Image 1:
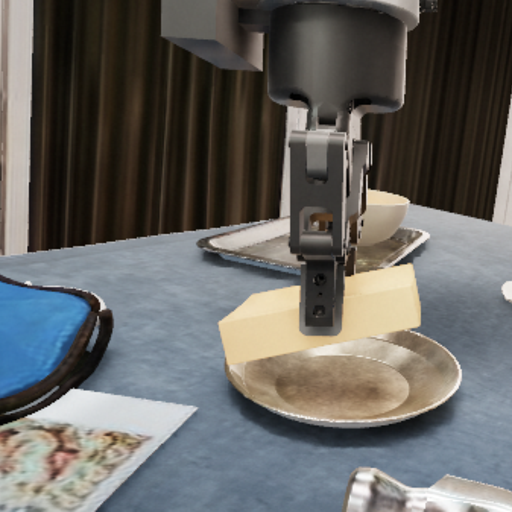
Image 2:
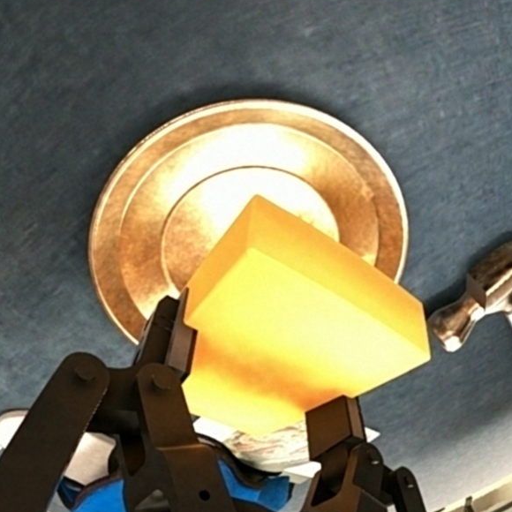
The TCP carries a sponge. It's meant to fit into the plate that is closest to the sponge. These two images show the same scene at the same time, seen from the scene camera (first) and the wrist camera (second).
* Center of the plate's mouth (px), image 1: (348, 360)
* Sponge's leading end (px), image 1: (333, 328)
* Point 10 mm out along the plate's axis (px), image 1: (350, 344)
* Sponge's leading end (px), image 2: (263, 328)
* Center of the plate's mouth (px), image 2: (255, 271)
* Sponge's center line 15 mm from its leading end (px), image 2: (258, 360)
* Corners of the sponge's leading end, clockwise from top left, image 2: (256, 189), (426, 301), (267, 398), (142, 346)
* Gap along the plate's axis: 22 mm
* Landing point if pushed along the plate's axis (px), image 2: (256, 294)
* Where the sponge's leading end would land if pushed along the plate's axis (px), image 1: (329, 363)

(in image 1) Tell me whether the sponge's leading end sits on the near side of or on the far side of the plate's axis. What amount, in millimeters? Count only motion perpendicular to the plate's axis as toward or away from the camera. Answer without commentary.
6 mm to the near side

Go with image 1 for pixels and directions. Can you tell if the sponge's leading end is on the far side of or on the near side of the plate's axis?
Near side

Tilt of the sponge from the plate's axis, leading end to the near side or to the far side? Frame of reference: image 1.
Near side

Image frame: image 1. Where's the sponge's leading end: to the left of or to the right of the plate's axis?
Left

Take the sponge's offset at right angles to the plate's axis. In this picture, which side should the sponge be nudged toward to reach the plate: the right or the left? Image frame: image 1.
It should be nudged toward the right.

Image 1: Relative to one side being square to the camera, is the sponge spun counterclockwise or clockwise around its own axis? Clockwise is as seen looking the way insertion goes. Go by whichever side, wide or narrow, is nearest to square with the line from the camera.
Clockwise

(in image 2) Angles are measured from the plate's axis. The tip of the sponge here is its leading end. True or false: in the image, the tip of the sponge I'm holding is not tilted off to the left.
True
